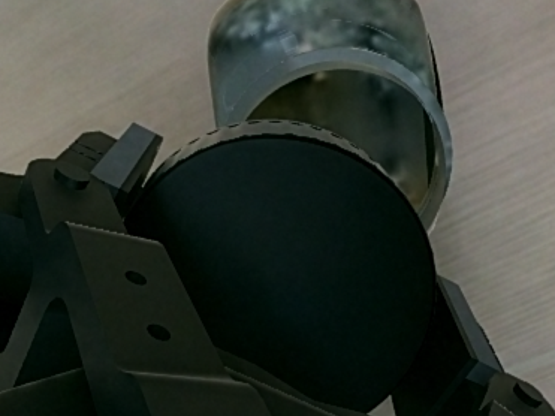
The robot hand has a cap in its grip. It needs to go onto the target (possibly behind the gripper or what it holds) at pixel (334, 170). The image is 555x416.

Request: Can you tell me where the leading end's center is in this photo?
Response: [268, 269]
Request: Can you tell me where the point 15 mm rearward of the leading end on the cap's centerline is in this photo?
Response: [272, 293]
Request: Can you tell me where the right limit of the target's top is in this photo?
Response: [453, 154]
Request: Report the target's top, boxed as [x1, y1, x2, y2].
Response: [216, 47, 452, 274]
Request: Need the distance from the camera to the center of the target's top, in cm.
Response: 18.1 cm
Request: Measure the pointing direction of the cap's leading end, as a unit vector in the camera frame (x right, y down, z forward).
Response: [-0.04, -0.32, 0.95]
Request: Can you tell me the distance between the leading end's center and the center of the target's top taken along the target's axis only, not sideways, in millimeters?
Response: 41 mm
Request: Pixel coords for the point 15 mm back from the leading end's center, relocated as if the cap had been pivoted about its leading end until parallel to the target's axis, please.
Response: [268, 304]
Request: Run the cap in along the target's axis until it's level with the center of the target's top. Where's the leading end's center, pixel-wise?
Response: [268, 199]
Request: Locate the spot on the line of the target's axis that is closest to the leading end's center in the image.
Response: [350, 234]
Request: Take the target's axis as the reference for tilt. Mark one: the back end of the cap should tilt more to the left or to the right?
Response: left
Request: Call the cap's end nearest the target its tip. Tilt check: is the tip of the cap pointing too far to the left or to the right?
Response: left
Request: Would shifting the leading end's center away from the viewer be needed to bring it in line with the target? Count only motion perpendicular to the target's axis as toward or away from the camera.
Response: no
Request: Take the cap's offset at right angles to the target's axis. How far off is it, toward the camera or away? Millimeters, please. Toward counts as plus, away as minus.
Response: -6 mm
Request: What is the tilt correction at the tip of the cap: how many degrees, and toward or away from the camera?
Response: 8.7° toward the camera
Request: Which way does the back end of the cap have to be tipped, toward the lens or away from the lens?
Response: Away from the lens
